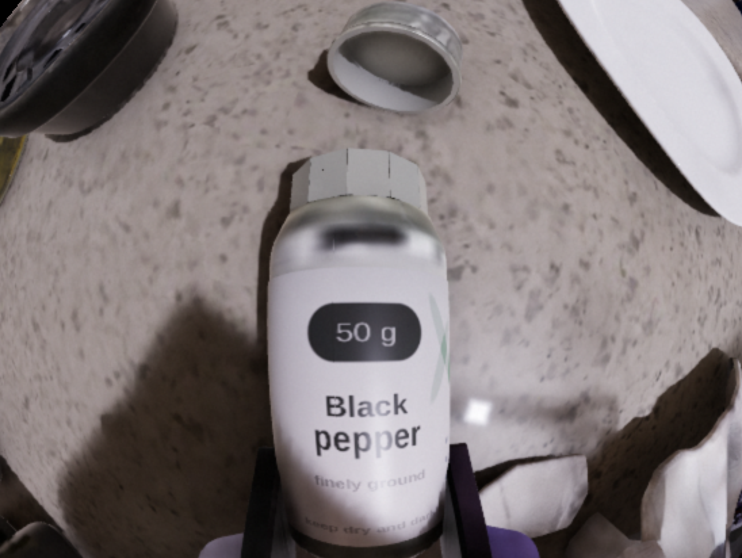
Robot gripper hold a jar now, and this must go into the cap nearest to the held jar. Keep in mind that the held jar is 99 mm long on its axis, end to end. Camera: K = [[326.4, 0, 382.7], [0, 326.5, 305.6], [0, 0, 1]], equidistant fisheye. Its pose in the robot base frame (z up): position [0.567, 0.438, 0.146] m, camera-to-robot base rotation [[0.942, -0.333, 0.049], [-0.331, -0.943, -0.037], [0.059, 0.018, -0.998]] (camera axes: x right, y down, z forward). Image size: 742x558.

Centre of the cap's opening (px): [392, 74]
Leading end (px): [358, 185]
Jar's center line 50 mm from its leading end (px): [360, 370]
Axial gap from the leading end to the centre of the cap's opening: 39.2 mm
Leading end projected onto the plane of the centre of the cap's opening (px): [389, 83]

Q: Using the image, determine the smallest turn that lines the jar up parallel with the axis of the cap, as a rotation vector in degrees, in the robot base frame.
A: [4, -4, -14]

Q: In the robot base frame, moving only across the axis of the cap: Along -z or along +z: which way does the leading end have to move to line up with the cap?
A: +z

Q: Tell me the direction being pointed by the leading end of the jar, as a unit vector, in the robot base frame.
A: [0.31, 0.94, -0.15]

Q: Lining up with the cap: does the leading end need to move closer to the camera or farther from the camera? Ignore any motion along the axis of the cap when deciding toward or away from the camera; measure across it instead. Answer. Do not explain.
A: Closer

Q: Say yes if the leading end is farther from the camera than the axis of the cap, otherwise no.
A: Yes

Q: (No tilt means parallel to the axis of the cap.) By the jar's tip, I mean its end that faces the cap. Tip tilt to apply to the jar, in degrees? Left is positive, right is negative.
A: -14°

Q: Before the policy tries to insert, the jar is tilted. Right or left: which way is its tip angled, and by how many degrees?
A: Left, 14 degrees

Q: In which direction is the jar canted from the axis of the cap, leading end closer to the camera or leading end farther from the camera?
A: Farther
